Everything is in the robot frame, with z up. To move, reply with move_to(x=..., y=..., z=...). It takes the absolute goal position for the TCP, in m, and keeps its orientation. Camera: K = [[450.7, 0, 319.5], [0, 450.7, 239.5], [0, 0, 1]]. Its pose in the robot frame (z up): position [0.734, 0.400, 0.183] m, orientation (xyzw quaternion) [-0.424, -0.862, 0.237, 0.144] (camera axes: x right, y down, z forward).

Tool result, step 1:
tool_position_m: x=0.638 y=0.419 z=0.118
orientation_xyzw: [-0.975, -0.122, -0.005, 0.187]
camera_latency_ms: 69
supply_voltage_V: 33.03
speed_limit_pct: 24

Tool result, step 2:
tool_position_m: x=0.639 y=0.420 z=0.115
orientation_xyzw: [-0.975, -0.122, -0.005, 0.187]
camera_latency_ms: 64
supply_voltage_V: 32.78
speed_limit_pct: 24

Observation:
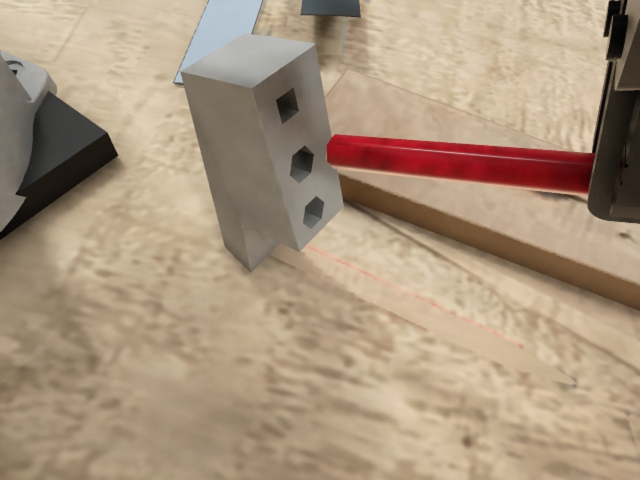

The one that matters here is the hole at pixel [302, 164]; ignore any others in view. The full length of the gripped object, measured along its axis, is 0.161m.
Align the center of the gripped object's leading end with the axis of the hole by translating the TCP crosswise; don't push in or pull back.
move_to(x=0.641, y=0.422, z=0.108)
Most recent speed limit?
24%
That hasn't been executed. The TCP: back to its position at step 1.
move_to(x=0.638, y=0.419, z=0.118)
